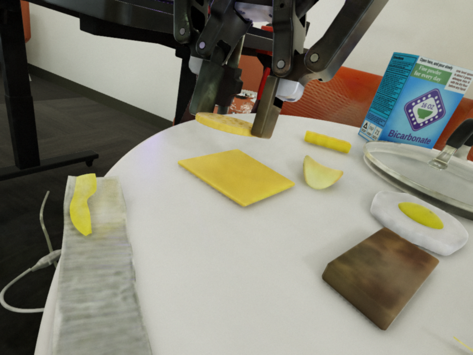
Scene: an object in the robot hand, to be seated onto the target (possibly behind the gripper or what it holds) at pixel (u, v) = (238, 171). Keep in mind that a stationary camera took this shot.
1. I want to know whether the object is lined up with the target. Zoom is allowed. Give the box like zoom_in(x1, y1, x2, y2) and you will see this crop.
zoom_in(50, 40, 310, 300)
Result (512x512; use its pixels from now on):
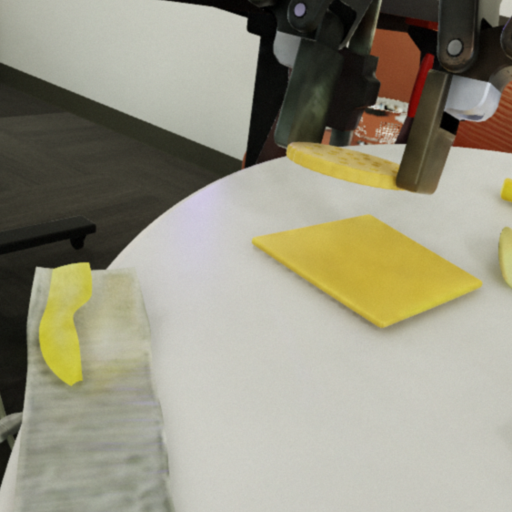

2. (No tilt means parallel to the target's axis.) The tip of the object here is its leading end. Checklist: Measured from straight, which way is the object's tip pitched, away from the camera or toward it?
The tip is pitched 8° toward the camera.

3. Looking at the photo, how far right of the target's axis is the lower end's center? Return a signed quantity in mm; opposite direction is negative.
-15

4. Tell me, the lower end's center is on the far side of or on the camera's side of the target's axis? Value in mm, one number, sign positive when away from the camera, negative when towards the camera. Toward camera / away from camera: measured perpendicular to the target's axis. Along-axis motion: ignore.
+2
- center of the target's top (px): (371, 259)
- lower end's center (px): (352, 170)
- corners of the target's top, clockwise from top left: (250, 235), (366, 213), (486, 281), (380, 327)
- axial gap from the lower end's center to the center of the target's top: 31 mm
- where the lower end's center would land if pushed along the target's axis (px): (334, 248)
